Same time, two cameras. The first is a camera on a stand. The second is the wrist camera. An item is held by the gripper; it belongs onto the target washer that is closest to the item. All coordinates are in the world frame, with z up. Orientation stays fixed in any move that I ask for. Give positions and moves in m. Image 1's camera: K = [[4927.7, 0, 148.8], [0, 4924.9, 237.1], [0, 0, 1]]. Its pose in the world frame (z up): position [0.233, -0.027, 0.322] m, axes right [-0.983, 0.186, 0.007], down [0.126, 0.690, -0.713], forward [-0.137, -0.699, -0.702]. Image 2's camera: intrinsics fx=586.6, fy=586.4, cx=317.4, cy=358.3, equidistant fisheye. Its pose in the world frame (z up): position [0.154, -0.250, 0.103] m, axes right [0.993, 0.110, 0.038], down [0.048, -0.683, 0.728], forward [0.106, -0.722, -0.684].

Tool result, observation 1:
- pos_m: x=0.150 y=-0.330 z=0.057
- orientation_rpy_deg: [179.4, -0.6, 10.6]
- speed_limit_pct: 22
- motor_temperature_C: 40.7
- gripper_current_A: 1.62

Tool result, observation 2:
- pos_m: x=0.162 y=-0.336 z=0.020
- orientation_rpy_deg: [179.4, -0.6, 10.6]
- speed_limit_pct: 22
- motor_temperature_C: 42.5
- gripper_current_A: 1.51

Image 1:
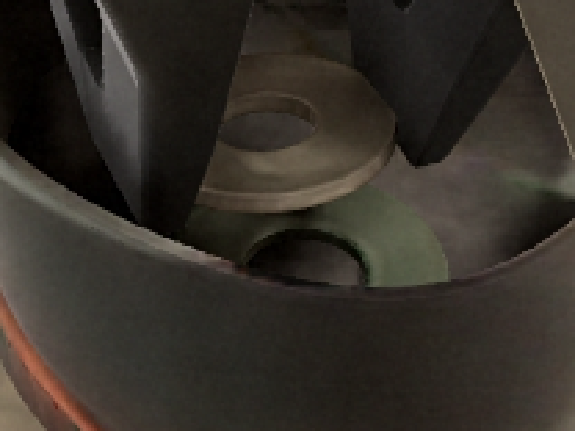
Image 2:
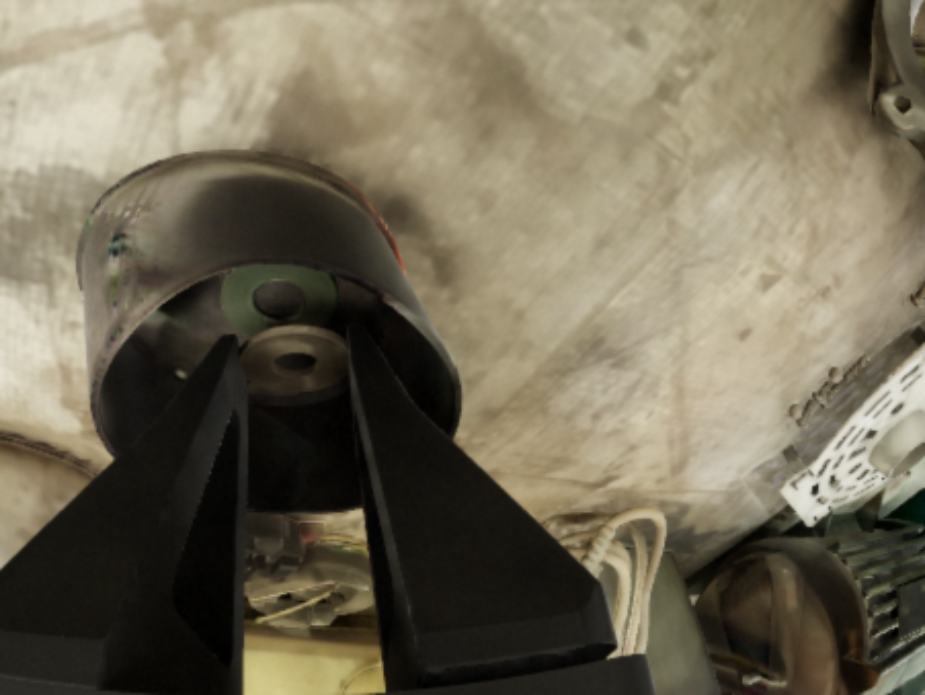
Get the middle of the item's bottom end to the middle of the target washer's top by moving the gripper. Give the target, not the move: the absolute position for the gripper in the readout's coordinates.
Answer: x=0.159 y=-0.334 z=0.005

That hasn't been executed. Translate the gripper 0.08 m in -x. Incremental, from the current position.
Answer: x=-0.080 y=0.000 z=0.000
